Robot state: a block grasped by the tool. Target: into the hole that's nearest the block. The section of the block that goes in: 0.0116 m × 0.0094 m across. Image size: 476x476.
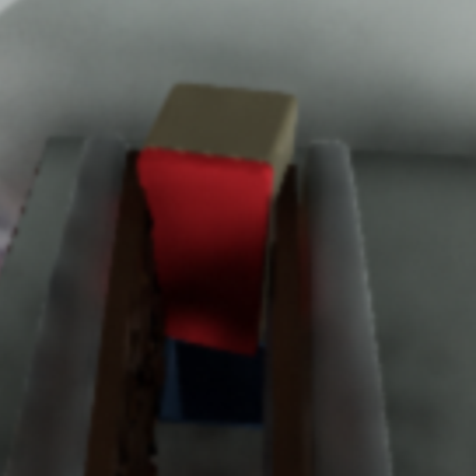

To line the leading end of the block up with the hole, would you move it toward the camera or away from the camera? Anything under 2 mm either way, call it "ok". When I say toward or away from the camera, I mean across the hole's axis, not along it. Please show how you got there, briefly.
Leading end at (220, 314), hole at (221, 381)
Gap along the axis ≈ 9.1 mm
Pushed straight in, it lands at (222, 359)
Its miss has a component of 22.2 px away from the camera
Scale that way ≈ 6.61 px/mm
Offset = 22.2 / 6.61 = 3.4 mm
Answer: toward
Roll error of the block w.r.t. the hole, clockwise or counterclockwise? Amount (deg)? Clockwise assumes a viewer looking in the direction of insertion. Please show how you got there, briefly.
Across its leading end, its midline runs from (175, 302) to (266, 326)
Matched to the hole, that would run from (173, 311) to (268, 318)
So it's rolled about 12° clockwise
Answer: clockwise, 12°
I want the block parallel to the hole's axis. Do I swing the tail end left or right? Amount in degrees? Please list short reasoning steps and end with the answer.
Leading end at (220, 314)
30 mm back along its center line: (214, 148)
If it were straight, that would be at (213, 111)
The difference has a component of 0.1 px left
At about 11.06 px/mm, that's 0.1 / 11.06 = 0.0 mm
Its tail end leans asin(0.0 / 30) = 0° that way
Answer: 0°
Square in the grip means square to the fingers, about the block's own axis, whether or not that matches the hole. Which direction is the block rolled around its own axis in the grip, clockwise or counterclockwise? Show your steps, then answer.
Across its leading end, its midline runs from (175, 302) to (266, 326)
Square in the fingers, that would run from (173, 313) to (268, 315)
So it's rolled about 15° clockwise
Answer: clockwise
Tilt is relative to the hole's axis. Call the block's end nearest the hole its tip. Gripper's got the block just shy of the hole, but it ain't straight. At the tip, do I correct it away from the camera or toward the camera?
Toward
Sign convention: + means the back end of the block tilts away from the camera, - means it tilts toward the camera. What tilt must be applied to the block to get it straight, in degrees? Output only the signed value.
+9
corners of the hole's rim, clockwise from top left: (172, 341), (279, 347), (274, 425), (159, 417)
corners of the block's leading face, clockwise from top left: (188, 270), (277, 293), (255, 361), (162, 336)
